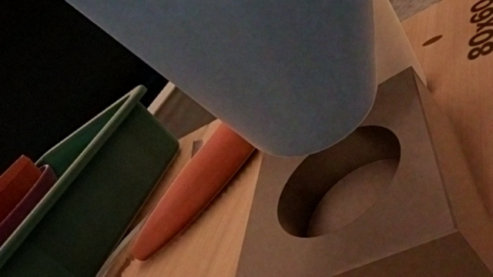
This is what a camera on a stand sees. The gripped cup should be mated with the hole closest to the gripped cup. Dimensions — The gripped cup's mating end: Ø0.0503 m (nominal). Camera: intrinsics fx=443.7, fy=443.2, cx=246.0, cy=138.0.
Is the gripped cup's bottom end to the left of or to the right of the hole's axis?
Right
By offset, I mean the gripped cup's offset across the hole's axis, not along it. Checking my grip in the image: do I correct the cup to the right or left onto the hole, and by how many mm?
Left, 9.3 mm
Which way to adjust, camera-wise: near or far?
Far.
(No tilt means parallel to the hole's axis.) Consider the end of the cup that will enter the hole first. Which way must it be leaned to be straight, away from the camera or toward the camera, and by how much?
Toward the camera, 16°
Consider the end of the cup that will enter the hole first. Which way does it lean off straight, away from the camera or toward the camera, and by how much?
Away from the camera, 16°
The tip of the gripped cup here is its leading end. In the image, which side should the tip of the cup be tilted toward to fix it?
Right
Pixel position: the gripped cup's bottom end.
[310, 107]
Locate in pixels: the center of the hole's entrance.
[334, 177]
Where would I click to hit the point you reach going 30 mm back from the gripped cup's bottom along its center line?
[268, 30]
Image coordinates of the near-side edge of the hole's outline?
[362, 214]
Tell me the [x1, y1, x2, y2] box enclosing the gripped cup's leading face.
[251, 61, 377, 160]
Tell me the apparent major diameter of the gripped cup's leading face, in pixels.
137 px
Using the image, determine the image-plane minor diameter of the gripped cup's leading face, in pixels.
84 px
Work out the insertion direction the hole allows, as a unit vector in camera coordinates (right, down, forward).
[0.64, 0.68, 0.35]
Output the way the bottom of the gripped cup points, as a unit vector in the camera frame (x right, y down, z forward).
[0.46, 0.64, 0.61]
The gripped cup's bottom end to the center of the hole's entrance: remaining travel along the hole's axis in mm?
29.9 mm
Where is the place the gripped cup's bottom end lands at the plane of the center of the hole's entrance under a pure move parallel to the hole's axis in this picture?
[363, 170]
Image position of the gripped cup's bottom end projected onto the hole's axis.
[281, 118]
